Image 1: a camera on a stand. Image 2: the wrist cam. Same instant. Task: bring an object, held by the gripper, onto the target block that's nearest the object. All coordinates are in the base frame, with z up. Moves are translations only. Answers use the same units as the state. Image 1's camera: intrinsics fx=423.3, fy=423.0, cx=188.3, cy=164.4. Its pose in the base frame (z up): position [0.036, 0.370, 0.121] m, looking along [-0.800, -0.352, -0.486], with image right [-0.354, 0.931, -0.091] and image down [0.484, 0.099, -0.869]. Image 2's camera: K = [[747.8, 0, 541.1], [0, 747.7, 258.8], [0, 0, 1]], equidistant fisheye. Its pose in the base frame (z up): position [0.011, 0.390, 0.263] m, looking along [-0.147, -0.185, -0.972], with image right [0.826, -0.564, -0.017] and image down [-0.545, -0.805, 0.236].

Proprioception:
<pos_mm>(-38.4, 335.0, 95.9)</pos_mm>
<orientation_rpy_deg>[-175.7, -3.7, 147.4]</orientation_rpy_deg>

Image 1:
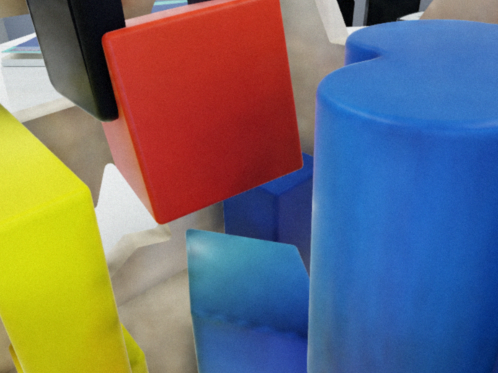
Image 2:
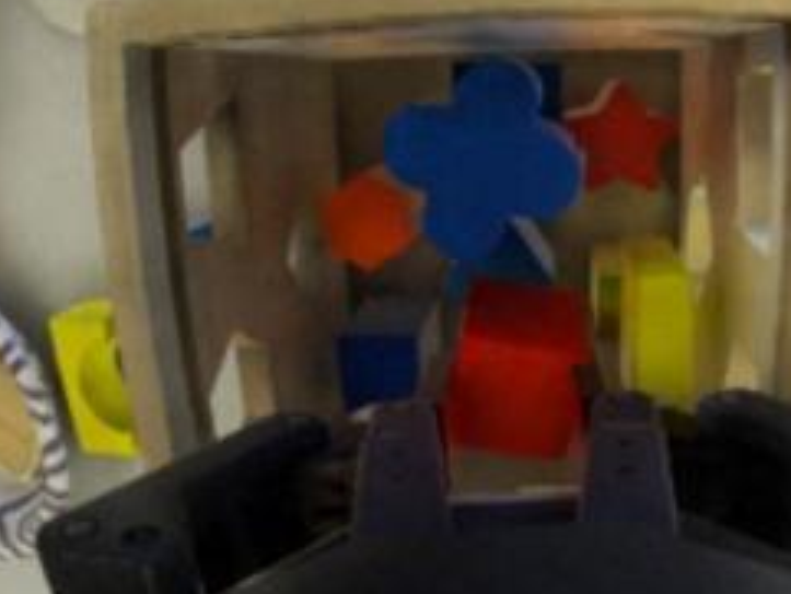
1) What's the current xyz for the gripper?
(-38.4, 335.0, 95.9)
